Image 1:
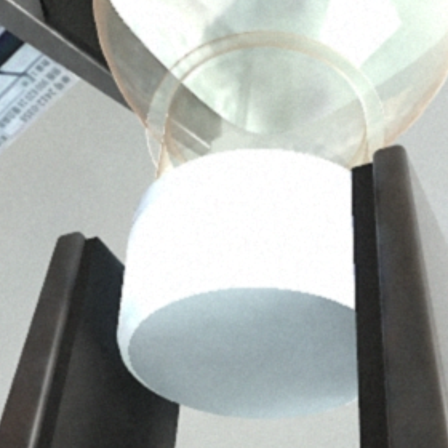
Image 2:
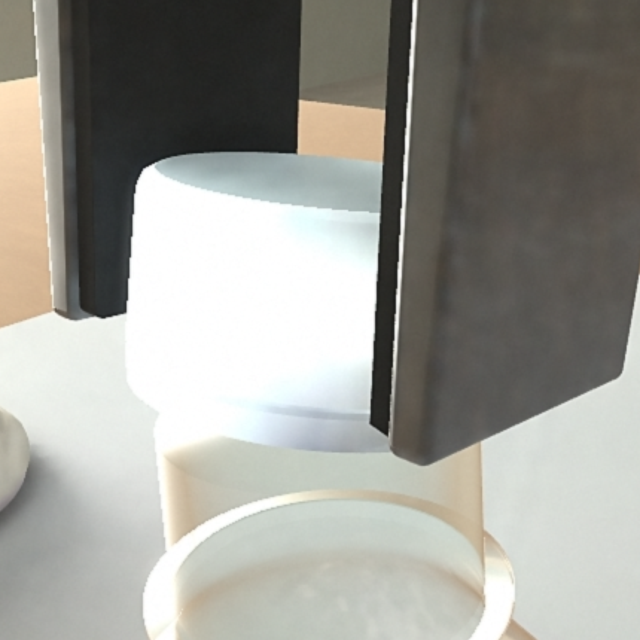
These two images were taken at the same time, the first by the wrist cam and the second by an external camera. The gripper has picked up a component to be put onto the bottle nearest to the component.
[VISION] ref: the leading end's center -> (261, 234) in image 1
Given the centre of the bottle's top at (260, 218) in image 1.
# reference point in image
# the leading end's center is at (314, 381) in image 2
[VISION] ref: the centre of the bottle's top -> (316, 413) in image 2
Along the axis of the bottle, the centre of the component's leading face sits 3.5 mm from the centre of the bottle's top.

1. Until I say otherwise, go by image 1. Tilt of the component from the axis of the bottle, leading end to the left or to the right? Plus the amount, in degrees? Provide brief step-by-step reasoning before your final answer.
Leading end at (261, 234)
20 mm back along its center line: (258, 356)
If it were straight, that would be at (254, 341)
The difference has a component of 4.6 px to the right
At about 7.69 px/mm, that's 4.6 / 7.69 = 0.6 mm
Its rear end leans asin(0.6 / 20) = 2° that way, so its leading end points to the left
So: Left, 2 deg
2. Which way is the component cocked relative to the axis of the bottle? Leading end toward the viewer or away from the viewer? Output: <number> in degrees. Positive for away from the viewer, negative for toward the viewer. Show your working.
Leading end at (261, 234)
20 mm back along its center line: (258, 356)
If it were straight, that would be at (254, 341)
The difference has a component of 17.3 px away from the viewer
At about 5.02 px/mm, that's 17.3 / 5.02 = 3.4 mm
Its rear end leans asin(3.4 / 20) = 10° that way, so its leading end points toward the viewer
So: -10
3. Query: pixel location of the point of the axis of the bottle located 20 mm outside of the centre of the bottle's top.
(254, 320)
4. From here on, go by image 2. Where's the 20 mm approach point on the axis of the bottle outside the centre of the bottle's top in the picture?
(303, 223)
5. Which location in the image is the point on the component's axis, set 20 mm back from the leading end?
(333, 184)
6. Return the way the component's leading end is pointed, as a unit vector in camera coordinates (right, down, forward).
[-0.09, 0.97, 0.23]
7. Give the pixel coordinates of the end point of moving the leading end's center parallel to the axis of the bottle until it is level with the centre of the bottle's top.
(316, 412)
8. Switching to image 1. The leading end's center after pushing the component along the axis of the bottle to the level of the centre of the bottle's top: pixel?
(262, 218)
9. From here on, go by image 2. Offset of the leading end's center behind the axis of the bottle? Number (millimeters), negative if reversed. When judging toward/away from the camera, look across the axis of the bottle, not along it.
0.2
